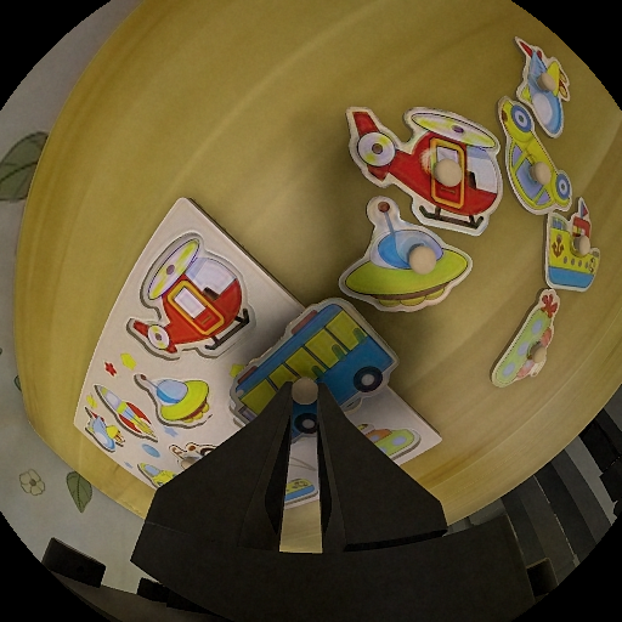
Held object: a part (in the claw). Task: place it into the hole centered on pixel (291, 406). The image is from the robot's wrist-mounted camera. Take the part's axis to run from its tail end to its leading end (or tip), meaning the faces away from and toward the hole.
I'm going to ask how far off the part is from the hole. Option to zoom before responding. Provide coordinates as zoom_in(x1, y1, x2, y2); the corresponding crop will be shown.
zoom_in(90, 180, 410, 500)
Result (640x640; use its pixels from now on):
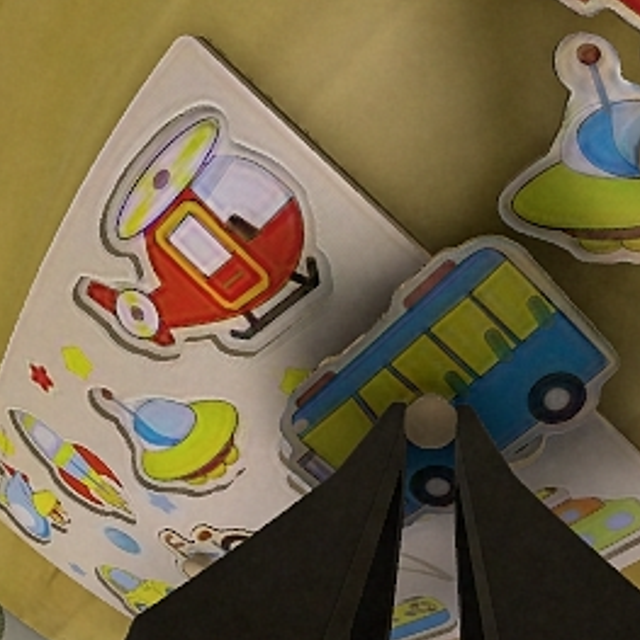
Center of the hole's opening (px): (404, 452)
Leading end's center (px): (434, 406)
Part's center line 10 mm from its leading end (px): (432, 428)
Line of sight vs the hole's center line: 44°
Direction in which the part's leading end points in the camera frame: [0.02, -0.23, 0.97]
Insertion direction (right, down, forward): [0.04, -0.38, 0.93]
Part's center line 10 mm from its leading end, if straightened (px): (432, 434)
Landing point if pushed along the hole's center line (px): (436, 380)
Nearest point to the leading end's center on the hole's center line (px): (400, 478)

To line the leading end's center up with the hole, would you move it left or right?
Left

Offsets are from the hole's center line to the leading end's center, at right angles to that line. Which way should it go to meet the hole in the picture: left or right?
Left

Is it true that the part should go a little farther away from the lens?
Yes

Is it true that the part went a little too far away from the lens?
No

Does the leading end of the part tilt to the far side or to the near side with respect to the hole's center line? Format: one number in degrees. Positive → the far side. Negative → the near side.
9

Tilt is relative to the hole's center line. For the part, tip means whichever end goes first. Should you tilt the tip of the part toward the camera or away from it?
toward
